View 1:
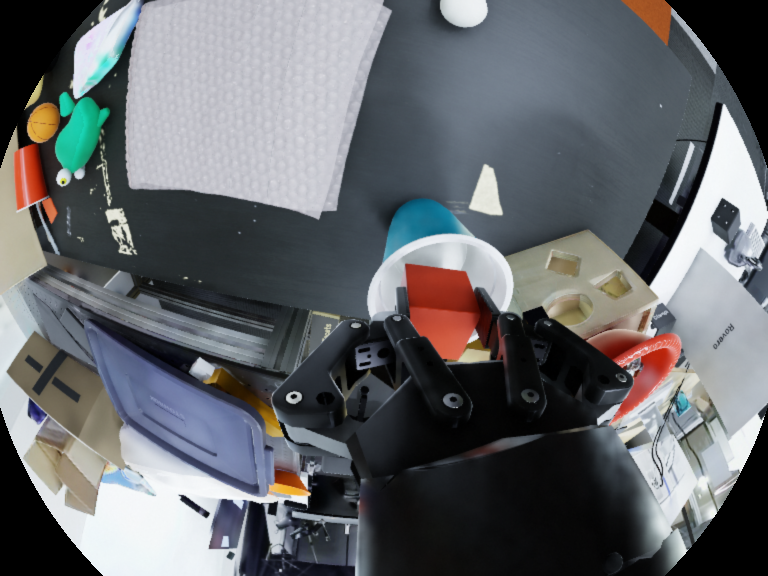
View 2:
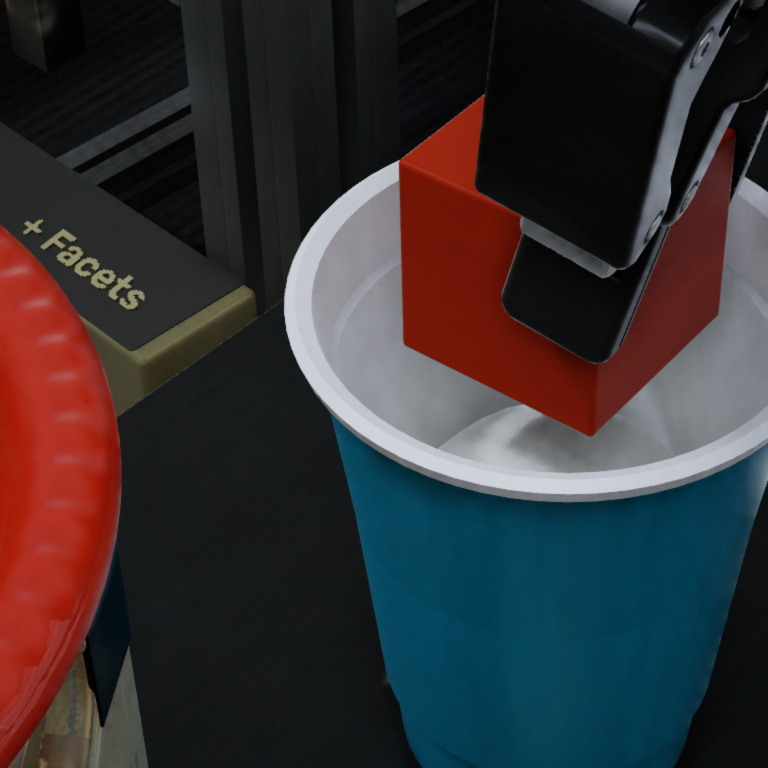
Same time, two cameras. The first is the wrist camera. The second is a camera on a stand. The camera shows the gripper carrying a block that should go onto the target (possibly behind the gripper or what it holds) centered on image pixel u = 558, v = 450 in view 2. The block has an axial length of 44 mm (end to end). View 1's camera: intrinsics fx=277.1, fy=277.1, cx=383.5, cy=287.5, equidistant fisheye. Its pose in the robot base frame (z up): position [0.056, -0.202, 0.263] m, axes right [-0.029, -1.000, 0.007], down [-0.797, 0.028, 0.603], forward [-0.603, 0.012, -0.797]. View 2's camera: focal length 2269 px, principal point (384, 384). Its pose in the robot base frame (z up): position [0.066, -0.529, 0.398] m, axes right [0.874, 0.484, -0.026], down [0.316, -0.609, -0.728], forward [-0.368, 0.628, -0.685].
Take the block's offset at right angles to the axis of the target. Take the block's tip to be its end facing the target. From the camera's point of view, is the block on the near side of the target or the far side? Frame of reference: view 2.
The far side.
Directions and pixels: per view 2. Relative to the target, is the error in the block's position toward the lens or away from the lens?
Away from the lens
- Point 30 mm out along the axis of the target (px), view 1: (441, 292)
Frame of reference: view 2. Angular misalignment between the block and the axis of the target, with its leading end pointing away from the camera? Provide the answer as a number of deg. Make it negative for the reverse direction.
-1.4
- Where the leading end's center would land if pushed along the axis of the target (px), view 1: (425, 273)
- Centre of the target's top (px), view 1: (434, 269)
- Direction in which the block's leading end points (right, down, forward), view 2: [0.02, 0.74, 0.67]
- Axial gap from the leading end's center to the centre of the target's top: 2.41 cm
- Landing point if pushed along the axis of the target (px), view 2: (558, 420)
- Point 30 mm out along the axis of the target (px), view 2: (562, 336)
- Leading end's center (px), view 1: (429, 291)
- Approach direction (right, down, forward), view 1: [-0.01, -0.60, 0.80]
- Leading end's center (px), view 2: (561, 330)
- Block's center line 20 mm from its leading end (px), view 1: (432, 310)
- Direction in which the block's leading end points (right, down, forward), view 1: [0.01, -0.61, 0.79]
